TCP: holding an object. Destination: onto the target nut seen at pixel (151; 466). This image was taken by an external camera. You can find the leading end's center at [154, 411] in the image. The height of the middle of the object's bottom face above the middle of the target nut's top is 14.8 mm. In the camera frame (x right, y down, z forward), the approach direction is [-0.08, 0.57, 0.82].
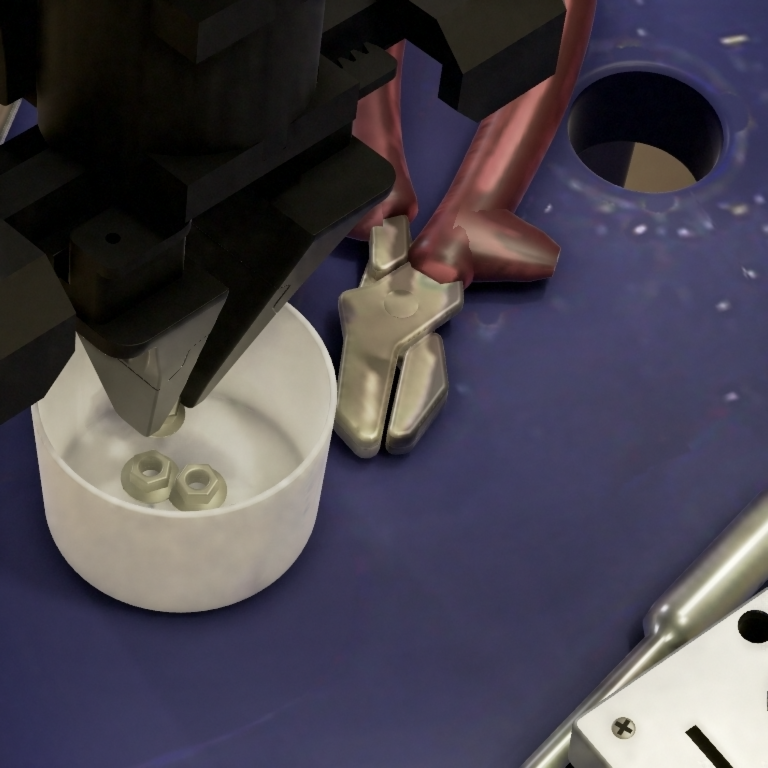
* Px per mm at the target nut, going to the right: 4.3
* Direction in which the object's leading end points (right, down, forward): [-0.31, 0.49, 0.82]
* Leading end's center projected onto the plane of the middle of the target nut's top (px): [153, 447]
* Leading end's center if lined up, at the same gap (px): [151, 430]

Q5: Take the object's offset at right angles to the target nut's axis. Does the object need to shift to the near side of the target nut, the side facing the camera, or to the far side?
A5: near

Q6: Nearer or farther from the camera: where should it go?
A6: nearer

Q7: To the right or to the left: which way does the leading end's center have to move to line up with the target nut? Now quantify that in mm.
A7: Left, 0.6 mm

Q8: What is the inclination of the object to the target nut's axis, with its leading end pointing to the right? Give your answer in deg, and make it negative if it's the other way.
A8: -13

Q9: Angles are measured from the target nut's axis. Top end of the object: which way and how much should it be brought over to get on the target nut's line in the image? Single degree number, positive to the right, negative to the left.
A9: -13°

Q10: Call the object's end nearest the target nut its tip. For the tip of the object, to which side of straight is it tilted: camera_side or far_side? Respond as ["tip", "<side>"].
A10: ["tip", "far_side"]
